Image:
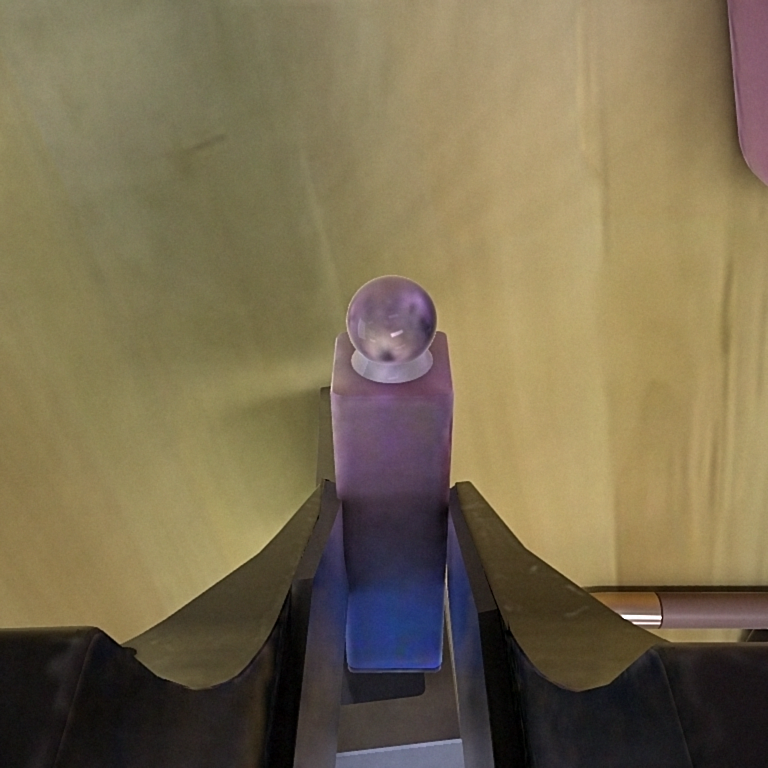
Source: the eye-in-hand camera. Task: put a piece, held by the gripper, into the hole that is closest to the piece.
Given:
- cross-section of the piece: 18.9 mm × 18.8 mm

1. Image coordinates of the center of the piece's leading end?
[394, 634]

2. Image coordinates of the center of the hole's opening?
[377, 661]

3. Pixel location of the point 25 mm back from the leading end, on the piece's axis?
[393, 550]

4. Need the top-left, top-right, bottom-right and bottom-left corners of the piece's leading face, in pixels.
[351, 599], [436, 598], [441, 673], [348, 673]

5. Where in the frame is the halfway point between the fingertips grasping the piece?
[392, 477]

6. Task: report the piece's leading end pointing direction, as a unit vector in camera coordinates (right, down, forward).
[0.01, 0.82, 0.58]

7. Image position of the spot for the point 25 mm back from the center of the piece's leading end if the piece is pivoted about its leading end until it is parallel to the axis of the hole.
[376, 550]

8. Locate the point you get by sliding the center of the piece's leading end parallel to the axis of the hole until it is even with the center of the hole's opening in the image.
[400, 662]

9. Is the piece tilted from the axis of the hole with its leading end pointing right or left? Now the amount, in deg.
7.4° left

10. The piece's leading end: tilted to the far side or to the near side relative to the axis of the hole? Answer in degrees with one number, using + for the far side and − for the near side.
2.0

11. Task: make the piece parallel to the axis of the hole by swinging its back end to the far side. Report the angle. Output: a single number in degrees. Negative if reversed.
2.0

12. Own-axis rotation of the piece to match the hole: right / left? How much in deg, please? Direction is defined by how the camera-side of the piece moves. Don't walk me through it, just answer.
2.4° right

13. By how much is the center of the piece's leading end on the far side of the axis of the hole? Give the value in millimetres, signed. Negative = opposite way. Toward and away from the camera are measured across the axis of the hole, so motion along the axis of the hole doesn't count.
-1.9

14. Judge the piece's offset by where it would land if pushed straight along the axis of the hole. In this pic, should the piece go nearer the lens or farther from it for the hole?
Farther
